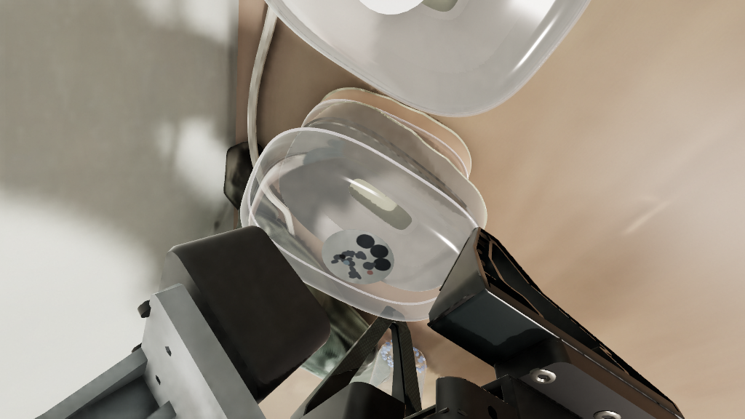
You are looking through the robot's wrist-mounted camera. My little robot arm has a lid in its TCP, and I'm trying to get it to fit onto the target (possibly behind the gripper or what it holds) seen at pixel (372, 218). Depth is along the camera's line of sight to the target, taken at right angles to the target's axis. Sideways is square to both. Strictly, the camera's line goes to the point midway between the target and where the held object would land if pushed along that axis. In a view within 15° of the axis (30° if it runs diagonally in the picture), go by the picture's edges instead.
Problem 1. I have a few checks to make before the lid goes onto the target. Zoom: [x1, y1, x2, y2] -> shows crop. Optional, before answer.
[140, 10, 480, 350]
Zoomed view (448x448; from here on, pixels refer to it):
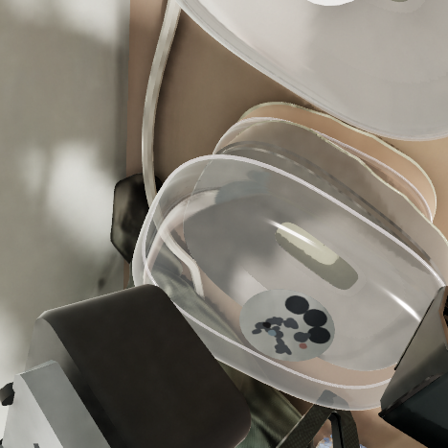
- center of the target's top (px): [306, 275]
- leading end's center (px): [295, 292]
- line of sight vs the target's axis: 38°
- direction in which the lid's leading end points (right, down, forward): [0.14, -0.55, 0.83]
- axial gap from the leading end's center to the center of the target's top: 17.0 mm
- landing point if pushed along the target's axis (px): [306, 272]
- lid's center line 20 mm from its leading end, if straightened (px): [279, 322]
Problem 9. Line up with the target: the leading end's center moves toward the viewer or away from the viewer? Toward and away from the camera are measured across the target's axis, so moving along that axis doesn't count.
away
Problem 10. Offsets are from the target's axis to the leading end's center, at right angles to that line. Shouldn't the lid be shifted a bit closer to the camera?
No
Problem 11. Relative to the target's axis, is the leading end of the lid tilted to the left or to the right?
left
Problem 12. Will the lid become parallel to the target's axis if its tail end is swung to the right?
no
